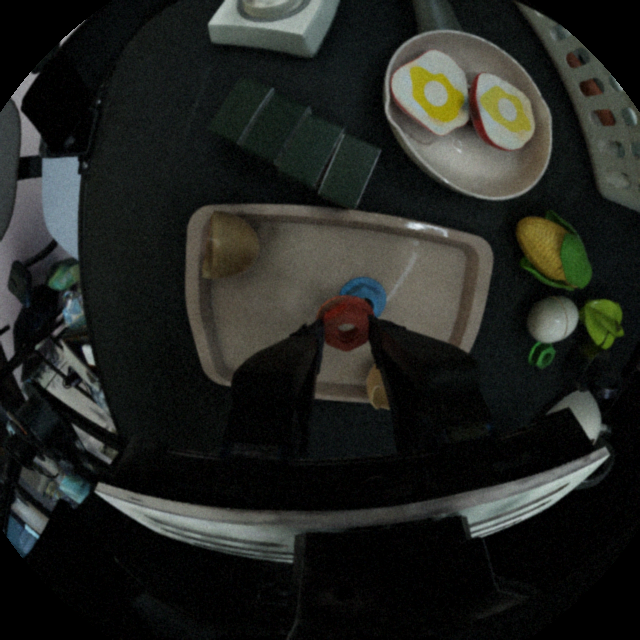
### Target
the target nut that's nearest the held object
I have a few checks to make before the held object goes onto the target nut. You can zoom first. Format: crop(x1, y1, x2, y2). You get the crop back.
crop(300, 250, 430, 380)
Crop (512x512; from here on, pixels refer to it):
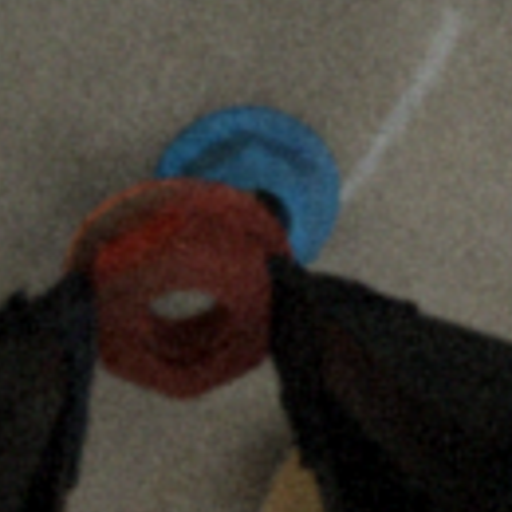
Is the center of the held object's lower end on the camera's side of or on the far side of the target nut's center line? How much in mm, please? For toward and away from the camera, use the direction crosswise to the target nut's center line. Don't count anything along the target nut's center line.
3.6 mm to the camera's side
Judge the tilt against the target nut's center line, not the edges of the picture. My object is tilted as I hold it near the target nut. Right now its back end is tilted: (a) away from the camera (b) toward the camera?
a
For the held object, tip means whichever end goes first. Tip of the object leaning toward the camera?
Yes
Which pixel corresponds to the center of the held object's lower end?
(179, 276)
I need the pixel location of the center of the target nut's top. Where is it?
(252, 224)
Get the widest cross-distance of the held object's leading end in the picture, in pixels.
231
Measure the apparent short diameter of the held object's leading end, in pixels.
193
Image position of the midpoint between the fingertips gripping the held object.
(179, 290)
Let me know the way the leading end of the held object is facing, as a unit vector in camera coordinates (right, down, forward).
[0.02, -0.55, 0.83]
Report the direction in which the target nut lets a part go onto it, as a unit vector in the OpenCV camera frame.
[0.05, -0.44, 0.89]
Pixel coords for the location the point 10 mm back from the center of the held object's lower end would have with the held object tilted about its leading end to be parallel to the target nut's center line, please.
(181, 308)
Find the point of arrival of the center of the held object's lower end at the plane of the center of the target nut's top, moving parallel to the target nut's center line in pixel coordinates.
(174, 218)
